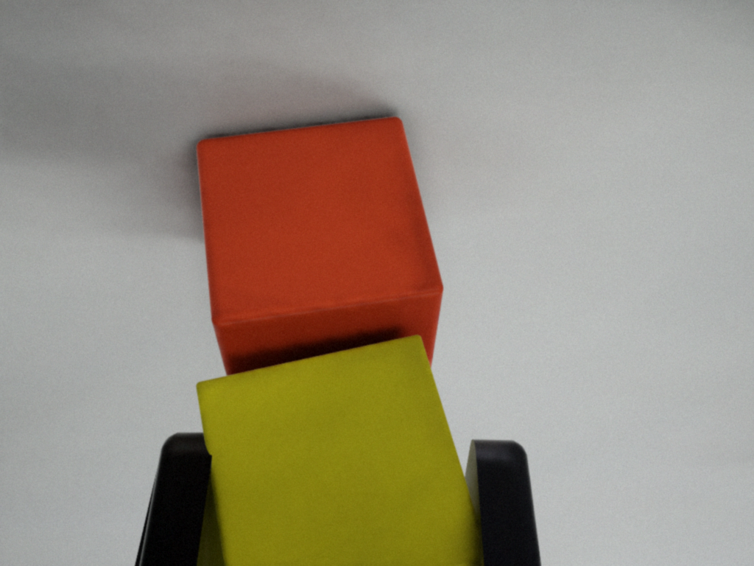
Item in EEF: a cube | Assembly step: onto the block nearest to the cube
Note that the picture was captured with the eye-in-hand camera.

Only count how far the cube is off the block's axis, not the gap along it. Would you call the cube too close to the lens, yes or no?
No
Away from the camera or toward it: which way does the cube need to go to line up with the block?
toward
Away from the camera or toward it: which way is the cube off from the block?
away
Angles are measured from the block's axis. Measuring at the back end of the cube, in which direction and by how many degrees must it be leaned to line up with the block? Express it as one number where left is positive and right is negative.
+3°
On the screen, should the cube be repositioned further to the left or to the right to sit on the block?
It should be repositioned further to the right.
